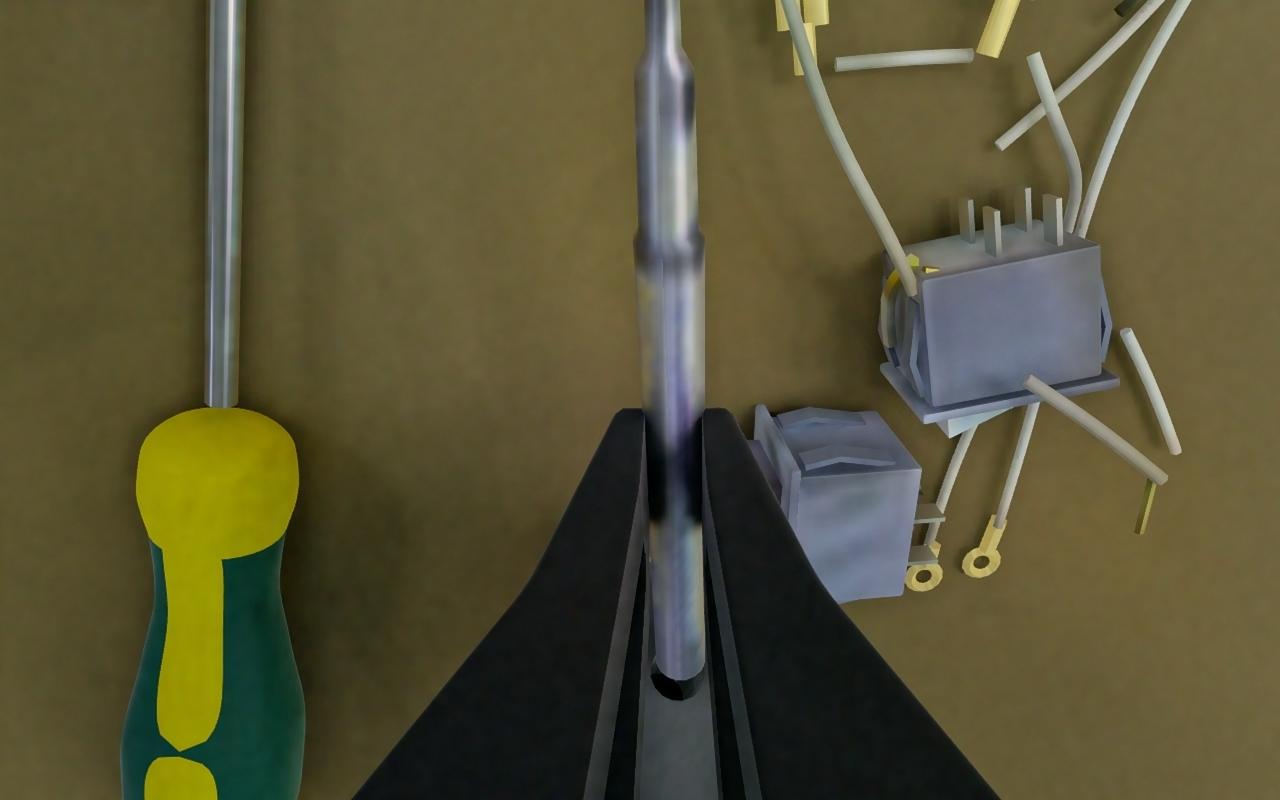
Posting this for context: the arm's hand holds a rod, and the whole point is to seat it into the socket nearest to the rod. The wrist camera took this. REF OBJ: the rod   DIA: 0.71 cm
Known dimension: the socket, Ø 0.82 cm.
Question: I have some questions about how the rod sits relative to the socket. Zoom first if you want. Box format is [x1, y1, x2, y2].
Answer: [580, 520, 840, 780]
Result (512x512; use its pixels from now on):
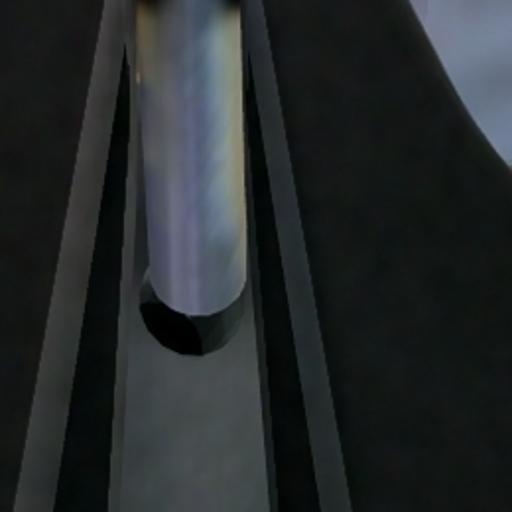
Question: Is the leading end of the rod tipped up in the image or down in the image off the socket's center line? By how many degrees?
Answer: Down, 22°
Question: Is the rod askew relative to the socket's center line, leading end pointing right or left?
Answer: Right
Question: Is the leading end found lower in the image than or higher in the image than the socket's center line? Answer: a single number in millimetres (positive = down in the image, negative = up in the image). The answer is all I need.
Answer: -0.3
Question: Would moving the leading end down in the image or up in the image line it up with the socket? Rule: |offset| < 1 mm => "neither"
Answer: neither
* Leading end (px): [198, 281]
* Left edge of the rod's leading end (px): [149, 284]
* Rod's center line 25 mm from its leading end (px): [191, 49]
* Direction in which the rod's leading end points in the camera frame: [0.05, 0.79, 0.61]
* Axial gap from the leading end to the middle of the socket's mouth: 4.7 mm
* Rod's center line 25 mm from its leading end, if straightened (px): [265, 185]
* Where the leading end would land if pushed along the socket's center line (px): [187, 296]
